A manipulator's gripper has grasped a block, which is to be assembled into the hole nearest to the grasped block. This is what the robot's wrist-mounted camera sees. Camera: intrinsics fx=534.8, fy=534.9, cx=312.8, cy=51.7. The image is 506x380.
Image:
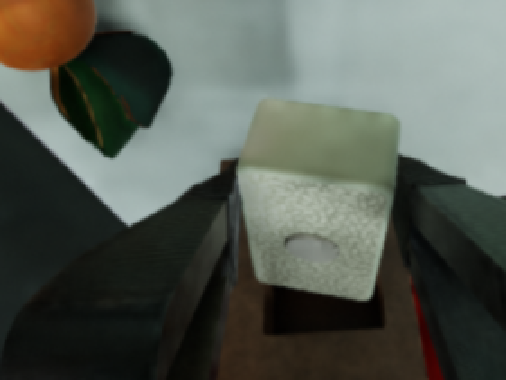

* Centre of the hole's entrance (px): [322, 292]
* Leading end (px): [318, 259]
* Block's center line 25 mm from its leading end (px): [317, 225]
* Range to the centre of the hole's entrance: 22.1 cm
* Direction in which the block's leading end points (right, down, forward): [0.02, 0.70, 0.72]
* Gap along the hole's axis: 25.1 mm
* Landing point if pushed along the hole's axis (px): [323, 291]
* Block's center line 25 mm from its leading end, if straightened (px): [312, 220]
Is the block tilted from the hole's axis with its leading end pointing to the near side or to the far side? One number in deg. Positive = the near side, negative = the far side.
-4
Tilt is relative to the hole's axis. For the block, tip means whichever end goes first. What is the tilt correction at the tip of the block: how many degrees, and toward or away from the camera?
4° toward the camera
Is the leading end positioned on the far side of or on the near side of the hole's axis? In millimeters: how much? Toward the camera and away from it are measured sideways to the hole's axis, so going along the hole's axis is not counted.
Far side, 0.3 mm
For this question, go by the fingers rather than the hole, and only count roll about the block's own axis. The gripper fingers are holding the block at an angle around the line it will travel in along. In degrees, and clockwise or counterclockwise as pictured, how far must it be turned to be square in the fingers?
13 degrees, counterclockwise
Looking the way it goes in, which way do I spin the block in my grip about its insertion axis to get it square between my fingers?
Counterclockwise
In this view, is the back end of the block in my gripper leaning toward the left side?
No
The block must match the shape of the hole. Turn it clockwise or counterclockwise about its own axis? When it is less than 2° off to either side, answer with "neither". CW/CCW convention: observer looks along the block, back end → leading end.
Counterclockwise
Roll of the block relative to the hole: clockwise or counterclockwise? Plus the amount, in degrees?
Clockwise, 13°
